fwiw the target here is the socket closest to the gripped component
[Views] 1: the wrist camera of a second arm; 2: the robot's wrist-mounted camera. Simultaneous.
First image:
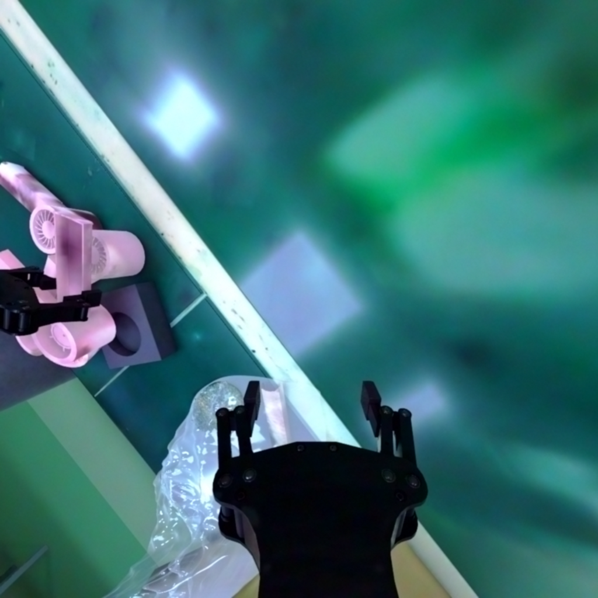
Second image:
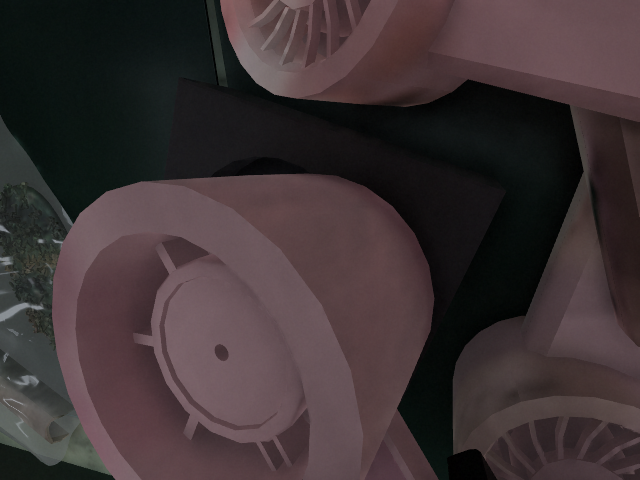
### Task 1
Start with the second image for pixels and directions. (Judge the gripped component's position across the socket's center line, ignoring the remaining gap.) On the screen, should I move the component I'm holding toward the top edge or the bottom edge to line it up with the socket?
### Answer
top
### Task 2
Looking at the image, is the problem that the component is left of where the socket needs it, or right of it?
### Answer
It's right of it.
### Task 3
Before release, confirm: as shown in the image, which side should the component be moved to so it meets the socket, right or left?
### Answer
Left
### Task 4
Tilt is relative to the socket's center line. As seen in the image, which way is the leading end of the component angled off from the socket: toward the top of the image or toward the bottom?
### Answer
bottom
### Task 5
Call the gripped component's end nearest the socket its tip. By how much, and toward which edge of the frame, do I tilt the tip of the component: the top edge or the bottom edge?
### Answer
3.1° toward the top edge
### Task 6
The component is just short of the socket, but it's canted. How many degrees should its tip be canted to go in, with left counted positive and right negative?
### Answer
+6.6°
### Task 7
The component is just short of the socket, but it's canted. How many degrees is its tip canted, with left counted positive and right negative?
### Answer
-6.6°
